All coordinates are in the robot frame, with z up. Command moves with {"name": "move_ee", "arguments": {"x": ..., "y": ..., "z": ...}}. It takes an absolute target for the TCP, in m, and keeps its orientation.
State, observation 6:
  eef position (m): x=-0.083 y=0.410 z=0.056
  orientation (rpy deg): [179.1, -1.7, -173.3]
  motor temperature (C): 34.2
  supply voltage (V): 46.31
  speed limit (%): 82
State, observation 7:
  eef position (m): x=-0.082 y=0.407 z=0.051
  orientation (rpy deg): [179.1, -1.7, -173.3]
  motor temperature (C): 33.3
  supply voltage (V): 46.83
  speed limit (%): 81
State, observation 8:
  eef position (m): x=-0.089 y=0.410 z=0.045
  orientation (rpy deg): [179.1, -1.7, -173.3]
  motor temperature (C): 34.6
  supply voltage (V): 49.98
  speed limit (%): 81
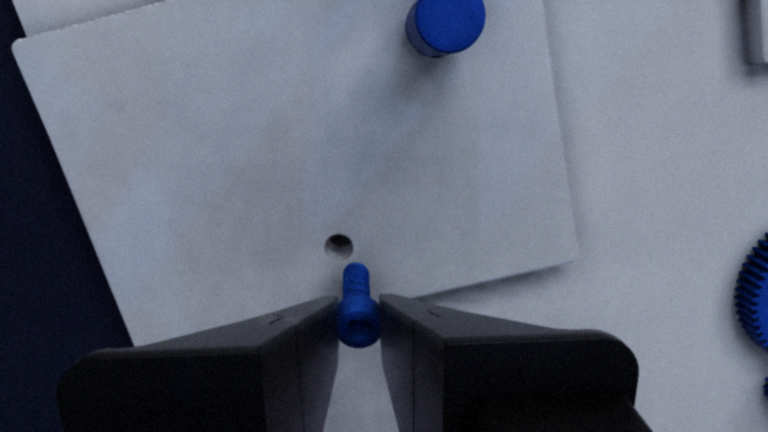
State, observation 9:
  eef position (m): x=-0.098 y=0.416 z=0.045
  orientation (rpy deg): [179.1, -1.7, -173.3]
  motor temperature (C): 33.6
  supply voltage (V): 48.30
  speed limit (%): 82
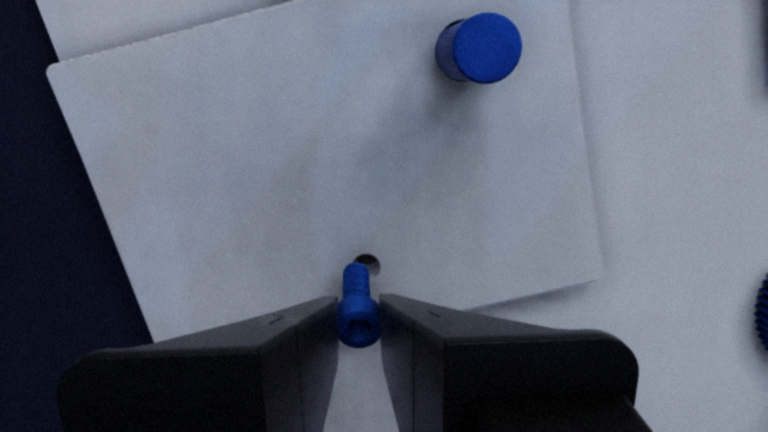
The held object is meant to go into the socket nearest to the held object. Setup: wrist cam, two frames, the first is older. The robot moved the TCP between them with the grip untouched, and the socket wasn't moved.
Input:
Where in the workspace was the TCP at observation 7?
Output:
x=-0.082 y=0.407 z=0.051
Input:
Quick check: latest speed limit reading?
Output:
82%
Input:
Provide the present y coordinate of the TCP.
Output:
0.416 m
